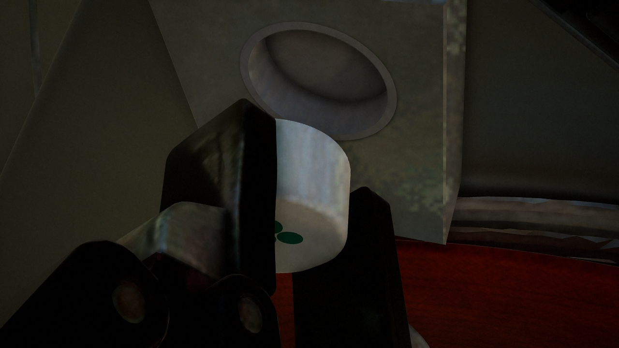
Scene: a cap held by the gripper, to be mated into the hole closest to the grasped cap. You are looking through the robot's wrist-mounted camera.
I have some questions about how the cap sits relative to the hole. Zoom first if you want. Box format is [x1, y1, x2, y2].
[130, 0, 450, 320]
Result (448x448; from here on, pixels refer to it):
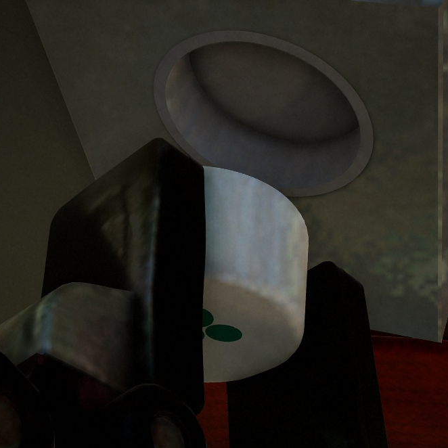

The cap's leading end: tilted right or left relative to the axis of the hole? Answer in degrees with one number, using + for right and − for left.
-14

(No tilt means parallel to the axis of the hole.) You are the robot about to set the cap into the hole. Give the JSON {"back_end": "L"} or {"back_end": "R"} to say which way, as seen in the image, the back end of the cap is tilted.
{"back_end": "R"}

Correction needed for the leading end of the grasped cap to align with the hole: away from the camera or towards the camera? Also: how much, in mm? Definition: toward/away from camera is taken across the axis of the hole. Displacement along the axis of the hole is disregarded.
Towards, 3 mm
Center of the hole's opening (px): (261, 120)
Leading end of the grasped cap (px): (203, 228)
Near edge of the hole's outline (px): (290, 53)
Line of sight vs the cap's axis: 54°
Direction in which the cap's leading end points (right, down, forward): [0.06, -0.81, 0.58]
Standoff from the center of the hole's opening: 20 mm
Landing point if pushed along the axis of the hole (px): (247, 127)
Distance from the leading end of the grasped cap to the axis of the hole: 3 mm
